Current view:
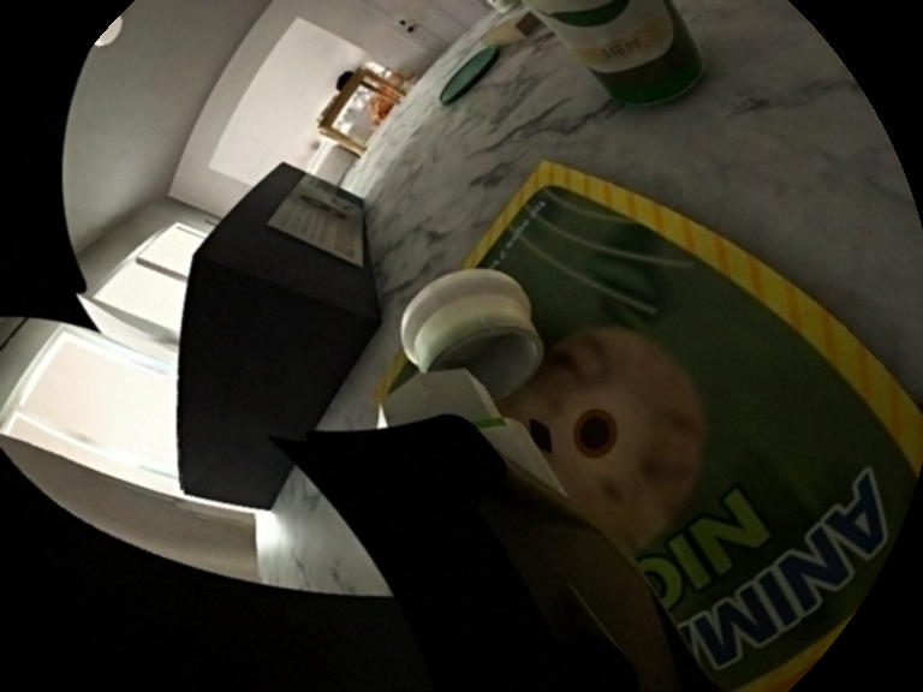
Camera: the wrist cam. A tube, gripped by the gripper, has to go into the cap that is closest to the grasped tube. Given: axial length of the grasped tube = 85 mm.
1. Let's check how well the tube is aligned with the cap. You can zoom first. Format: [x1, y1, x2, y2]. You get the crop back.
[180, 130, 610, 560]
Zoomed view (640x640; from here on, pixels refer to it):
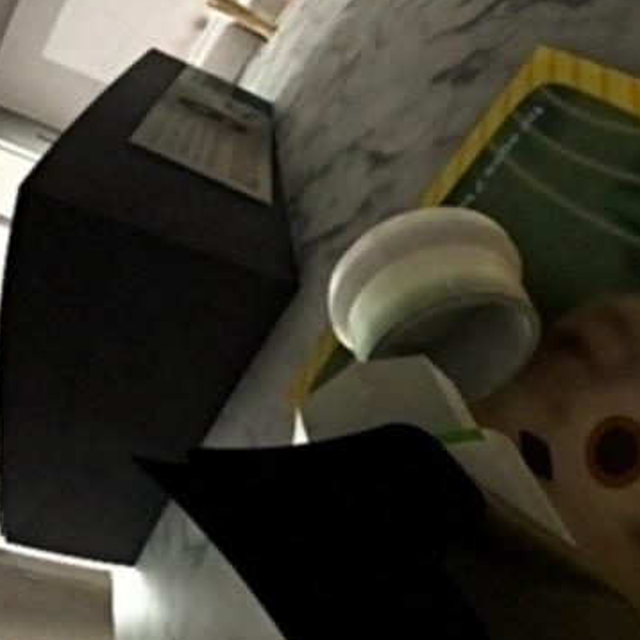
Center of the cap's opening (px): [455, 361]
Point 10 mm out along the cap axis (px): [477, 415]
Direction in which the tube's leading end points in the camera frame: [-0.38, -0.65, 0.66]
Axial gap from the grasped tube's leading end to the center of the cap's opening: 7 mm
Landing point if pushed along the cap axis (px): [363, 376]
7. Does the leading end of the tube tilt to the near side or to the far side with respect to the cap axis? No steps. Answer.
Far side
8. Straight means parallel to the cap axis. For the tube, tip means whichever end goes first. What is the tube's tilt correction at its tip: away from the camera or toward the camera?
The tip needs 3° toward the camera.
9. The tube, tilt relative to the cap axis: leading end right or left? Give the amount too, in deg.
Left, 7°
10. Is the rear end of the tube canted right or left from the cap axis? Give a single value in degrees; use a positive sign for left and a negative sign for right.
-7
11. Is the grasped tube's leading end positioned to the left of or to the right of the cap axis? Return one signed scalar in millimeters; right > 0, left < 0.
-14
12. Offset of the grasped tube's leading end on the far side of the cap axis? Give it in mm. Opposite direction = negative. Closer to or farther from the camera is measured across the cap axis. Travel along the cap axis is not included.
-4
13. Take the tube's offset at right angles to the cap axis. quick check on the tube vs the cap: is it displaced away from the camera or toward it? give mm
toward the camera, 4 mm
